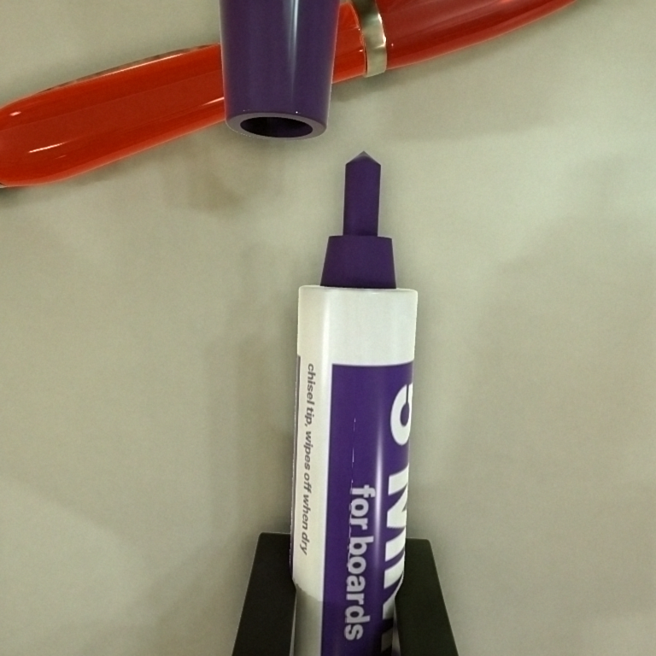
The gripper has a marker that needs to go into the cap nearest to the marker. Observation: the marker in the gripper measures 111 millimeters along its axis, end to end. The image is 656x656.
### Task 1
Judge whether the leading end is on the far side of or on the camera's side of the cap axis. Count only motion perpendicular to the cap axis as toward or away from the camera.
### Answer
camera's side
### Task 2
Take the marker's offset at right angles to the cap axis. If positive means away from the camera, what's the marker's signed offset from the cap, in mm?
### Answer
-8.7 mm
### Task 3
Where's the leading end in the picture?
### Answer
[363, 150]
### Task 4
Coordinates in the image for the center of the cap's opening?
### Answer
[276, 128]
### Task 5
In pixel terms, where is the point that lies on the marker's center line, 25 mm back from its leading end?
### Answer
[356, 328]
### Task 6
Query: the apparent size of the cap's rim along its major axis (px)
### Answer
73
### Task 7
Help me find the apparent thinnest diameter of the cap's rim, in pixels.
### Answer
21
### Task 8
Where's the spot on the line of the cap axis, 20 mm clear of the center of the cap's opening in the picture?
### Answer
[273, 258]
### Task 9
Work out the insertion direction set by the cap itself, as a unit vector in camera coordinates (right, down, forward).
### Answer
[0.04, -0.99, -0.11]
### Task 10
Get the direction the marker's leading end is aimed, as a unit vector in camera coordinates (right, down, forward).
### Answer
[0.04, -0.99, -0.11]
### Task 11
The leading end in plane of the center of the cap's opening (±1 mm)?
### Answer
no
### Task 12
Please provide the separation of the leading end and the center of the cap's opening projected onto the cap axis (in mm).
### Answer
4.9
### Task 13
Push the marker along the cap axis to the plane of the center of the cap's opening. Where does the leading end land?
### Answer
[365, 114]
